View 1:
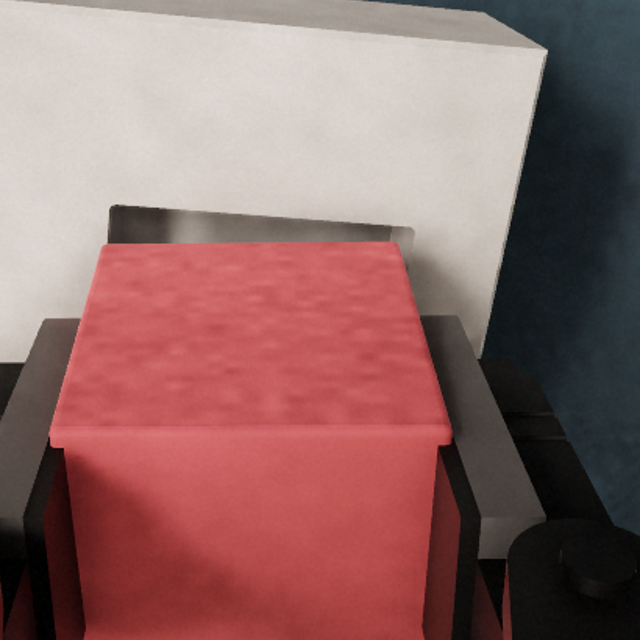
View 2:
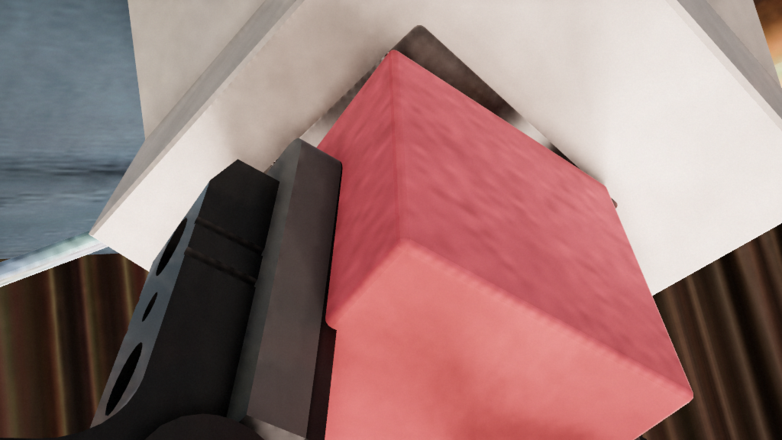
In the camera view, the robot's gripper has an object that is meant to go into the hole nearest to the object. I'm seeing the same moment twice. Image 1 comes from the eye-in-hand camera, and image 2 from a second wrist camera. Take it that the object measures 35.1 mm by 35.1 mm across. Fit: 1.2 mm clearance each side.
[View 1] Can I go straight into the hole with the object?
Not yet. Swing the object's back end 5 deg to the right and 5 deg nearer to the camera, pivoting on its leading end. Roll it 7 deg clockwise, as seen from its back end. Then slide it straight in.
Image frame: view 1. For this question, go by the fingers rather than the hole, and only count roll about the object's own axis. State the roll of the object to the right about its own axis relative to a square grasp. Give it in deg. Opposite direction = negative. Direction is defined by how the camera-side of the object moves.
0
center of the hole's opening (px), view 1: (247, 352)
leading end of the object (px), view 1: (250, 364)
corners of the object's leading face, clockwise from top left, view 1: (100, 241), (398, 239), (383, 473), (120, 473)
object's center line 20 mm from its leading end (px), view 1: (251, 471)
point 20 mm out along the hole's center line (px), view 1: (261, 441)
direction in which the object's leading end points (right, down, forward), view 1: [0.02, -0.44, 0.90]
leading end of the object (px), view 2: (422, 213)
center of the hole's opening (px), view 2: (423, 202)
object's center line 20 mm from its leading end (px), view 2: (432, 319)
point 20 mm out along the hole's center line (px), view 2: (414, 307)
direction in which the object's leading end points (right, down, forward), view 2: [-0.02, -0.62, 0.79]
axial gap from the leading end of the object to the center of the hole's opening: 0.27 cm
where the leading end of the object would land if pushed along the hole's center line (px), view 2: (423, 200)
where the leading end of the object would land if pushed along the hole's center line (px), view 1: (249, 353)
